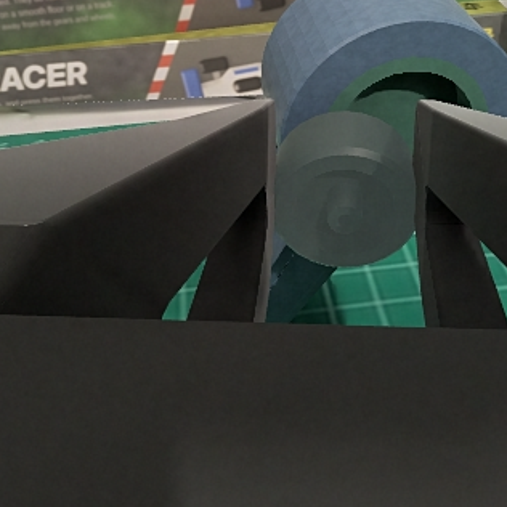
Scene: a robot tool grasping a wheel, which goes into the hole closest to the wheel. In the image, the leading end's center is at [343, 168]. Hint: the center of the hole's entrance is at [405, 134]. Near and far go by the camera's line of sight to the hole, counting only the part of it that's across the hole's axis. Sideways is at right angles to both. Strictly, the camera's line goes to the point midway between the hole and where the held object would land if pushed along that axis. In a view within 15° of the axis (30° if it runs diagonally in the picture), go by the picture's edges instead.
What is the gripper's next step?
Tilt the wheel's back end 11 deg right and 6 deg away from the camera, pivoting on its leading end. Shift the wheel 11.1 mm right and 6.1 mm away from the camera. Then guide it straight in.
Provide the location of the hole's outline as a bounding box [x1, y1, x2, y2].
[335, 71, 473, 192]
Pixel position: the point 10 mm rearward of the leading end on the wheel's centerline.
[344, 209]
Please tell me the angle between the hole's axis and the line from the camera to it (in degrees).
37 deg
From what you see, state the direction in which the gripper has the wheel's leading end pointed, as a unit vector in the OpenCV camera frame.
[0.06, -0.45, 0.89]
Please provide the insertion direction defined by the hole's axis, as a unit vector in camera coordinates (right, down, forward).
[-0.16, -0.46, 0.87]
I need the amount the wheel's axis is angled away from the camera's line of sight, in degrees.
35 deg
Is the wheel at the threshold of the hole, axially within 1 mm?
No
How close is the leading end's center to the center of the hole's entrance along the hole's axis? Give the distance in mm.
8.9 mm
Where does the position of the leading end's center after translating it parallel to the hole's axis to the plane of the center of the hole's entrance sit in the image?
[331, 136]
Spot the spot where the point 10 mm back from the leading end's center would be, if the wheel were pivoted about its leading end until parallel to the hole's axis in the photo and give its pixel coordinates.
[360, 208]
